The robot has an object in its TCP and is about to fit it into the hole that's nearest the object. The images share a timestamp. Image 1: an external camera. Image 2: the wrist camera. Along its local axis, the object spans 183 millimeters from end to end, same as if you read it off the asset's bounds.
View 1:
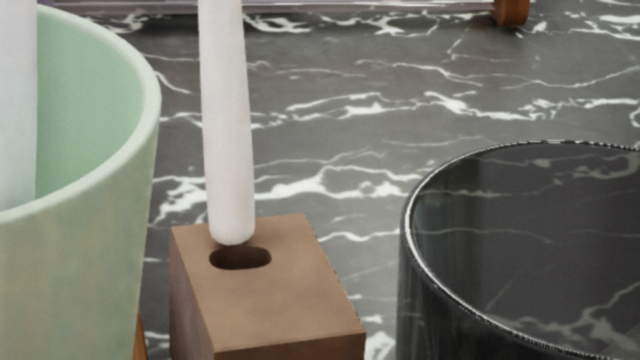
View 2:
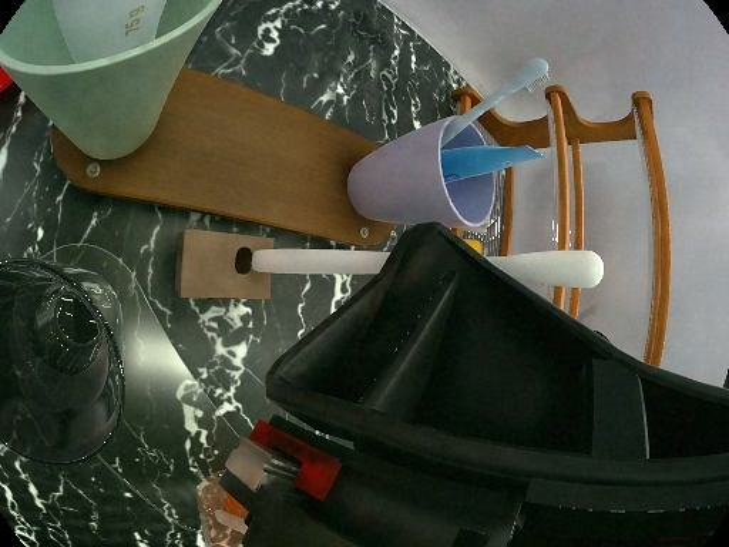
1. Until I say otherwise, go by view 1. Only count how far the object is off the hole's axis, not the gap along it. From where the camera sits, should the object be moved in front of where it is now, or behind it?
in front
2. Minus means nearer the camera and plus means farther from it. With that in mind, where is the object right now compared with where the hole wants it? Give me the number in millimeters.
+6.4 mm
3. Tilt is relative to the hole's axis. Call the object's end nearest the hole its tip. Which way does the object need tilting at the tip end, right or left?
Left
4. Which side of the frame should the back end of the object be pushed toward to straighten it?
Right
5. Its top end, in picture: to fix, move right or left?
right
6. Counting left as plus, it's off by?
2.1 mm
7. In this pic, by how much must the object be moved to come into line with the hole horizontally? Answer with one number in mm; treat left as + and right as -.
-2.1 mm
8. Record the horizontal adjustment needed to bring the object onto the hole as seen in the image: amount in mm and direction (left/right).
2.1 mm right
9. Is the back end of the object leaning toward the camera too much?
No
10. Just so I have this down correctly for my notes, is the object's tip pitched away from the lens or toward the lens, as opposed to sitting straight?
Toward
